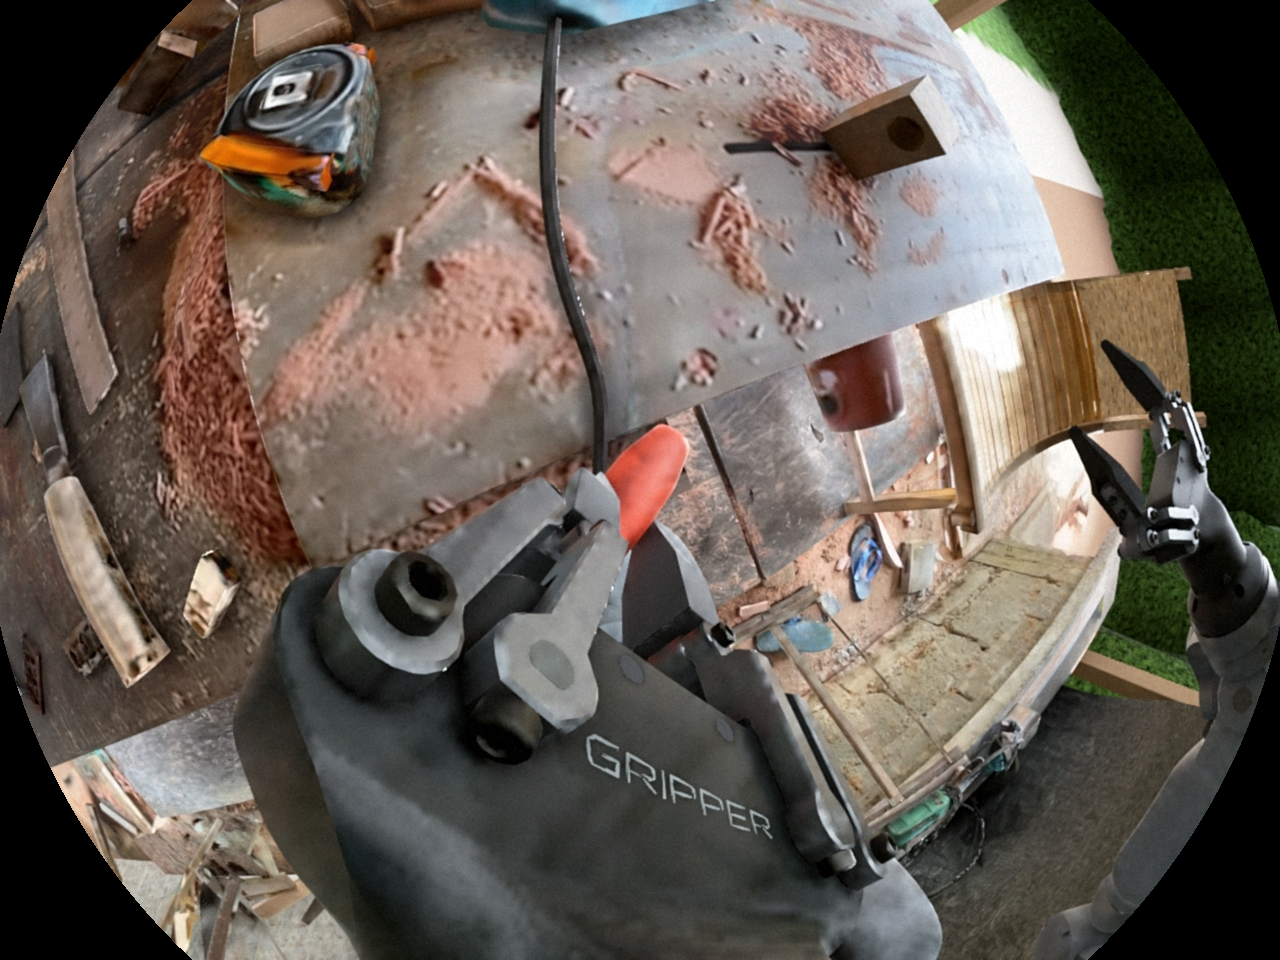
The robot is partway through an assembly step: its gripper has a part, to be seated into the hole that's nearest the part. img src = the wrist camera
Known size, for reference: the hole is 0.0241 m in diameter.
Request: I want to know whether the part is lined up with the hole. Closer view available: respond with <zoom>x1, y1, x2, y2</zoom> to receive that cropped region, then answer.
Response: <zoom>500, 60, 1130, 690</zoom>
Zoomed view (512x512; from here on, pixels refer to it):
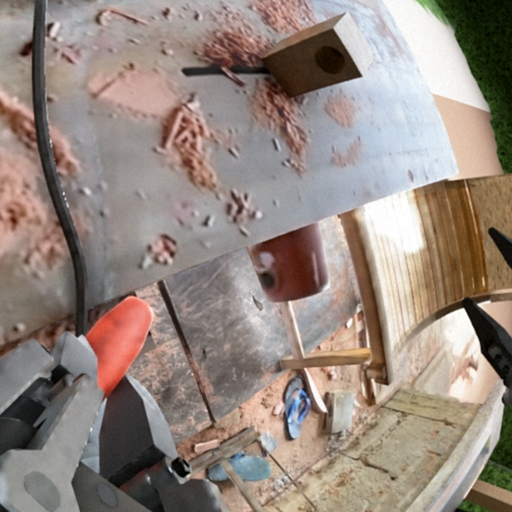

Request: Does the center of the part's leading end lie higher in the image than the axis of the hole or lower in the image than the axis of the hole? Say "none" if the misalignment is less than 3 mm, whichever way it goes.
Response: none

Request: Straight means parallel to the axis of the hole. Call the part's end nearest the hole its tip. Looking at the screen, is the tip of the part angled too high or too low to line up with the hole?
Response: Too low

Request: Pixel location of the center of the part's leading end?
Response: (140, 307)

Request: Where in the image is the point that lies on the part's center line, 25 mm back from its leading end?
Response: (106, 352)

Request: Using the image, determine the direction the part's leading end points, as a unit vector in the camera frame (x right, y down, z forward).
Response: [0.57, -0.75, 0.35]

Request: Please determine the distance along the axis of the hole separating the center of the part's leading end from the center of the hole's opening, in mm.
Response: 235.6 mm

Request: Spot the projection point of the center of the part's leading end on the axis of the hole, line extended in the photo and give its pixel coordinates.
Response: (140, 307)

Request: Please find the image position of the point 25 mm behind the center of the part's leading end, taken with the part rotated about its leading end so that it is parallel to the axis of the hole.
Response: (104, 354)

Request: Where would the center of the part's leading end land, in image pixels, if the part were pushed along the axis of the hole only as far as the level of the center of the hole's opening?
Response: (329, 60)
